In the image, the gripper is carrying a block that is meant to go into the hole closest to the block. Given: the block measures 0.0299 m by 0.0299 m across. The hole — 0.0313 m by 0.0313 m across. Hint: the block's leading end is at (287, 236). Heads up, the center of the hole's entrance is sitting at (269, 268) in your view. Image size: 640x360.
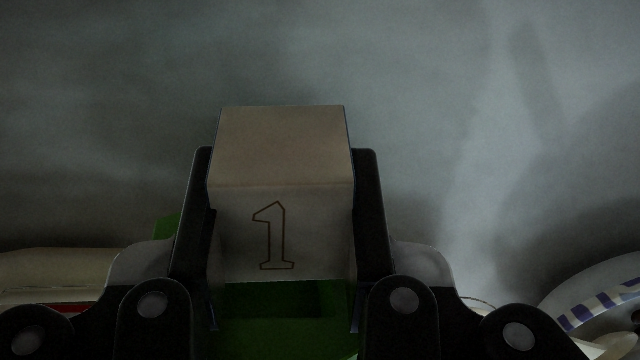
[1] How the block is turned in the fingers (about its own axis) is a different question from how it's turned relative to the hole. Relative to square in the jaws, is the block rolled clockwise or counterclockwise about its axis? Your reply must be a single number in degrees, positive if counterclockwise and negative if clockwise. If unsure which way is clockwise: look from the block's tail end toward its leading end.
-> 0
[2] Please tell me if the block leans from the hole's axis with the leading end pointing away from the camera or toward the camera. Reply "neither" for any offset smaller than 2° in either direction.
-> neither
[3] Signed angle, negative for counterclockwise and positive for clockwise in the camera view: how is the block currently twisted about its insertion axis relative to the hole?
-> 3°
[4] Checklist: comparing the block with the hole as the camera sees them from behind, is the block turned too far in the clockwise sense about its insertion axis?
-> Yes
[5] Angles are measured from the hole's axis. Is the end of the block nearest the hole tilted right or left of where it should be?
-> right
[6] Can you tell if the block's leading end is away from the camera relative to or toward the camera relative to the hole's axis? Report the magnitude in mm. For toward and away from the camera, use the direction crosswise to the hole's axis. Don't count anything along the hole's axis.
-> Away, 3 mm
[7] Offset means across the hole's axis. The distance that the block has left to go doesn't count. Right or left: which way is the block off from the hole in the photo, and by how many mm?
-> Right, 4 mm
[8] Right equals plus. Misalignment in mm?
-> 4 mm
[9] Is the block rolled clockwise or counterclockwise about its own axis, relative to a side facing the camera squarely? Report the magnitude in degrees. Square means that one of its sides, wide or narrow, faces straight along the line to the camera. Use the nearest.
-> Clockwise, 3°
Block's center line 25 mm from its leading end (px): (282, 157)
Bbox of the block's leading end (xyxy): [221, 196, 350, 284]
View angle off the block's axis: 45°
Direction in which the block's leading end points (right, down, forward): [0.00, 0.78, 0.63]
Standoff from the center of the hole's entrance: 10 mm
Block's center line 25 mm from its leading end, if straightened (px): (296, 157)
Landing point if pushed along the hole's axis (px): (284, 262)
